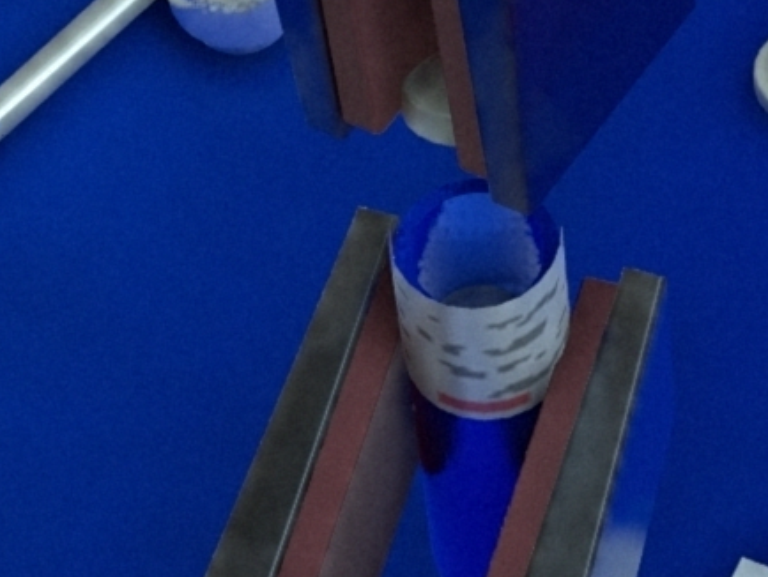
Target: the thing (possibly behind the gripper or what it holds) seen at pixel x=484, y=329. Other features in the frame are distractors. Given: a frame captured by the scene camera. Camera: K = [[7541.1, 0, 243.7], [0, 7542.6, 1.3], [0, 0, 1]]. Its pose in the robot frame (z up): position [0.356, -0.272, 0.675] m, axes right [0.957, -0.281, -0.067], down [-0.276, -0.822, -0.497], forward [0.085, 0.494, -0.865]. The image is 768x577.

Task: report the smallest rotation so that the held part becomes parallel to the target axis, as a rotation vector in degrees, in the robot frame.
[22, -12, 0]
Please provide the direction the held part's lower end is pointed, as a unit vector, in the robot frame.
[-0.20, -0.37, -0.91]
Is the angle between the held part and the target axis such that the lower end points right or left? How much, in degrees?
6.1° left
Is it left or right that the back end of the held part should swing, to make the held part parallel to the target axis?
left
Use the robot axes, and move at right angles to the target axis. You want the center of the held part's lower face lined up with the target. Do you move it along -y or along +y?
-y
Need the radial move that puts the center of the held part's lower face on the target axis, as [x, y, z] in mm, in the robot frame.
[0.0, -2.2, 0.0]
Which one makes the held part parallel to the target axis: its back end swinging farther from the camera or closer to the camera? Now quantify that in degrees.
24.3° closer
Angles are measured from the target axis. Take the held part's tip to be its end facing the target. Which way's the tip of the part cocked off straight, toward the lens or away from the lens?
Toward
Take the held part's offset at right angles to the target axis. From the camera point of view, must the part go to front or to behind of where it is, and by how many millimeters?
To front, 2.2 mm
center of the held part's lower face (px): [459, 113]
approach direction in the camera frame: [0.07, 0.50, 0.87]
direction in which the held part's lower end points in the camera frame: [-0.02, 0.81, 0.58]
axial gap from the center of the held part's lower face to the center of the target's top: 31.8 mm
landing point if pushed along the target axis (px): [476, 305]
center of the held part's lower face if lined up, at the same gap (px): [467, 138]
